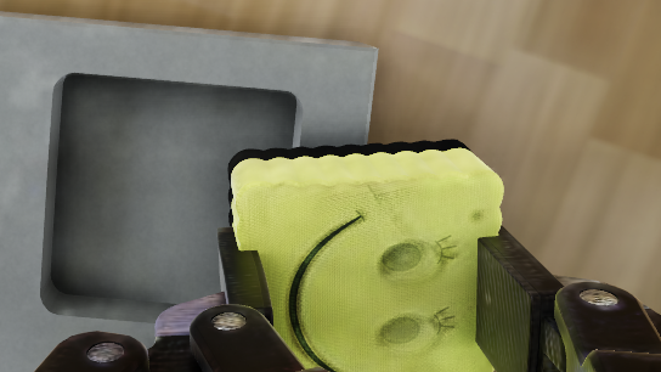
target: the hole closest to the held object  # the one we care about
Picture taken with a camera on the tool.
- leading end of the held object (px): (347, 257)
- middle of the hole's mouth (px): (168, 205)
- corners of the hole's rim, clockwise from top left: (52, 70), (305, 92), (279, 334), (38, 313)
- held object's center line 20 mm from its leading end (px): (369, 301)
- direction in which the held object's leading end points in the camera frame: [-0.02, -0.25, 0.97]

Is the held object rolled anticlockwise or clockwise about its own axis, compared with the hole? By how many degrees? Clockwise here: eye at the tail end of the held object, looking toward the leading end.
anticlockwise, 7°

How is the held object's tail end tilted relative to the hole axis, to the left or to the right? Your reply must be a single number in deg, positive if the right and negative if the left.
+1

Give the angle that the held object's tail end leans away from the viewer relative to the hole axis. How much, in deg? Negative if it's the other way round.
+6

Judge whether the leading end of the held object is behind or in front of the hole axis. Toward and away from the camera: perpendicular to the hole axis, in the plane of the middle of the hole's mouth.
behind

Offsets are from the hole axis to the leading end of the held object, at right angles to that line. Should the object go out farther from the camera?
No

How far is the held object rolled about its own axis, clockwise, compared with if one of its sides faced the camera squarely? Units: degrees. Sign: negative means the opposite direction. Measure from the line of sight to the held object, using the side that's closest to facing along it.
+24

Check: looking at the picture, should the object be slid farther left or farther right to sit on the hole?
Farther left

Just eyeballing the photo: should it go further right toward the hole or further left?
It should go further left.
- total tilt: 6°
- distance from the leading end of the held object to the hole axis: 0.0398 m
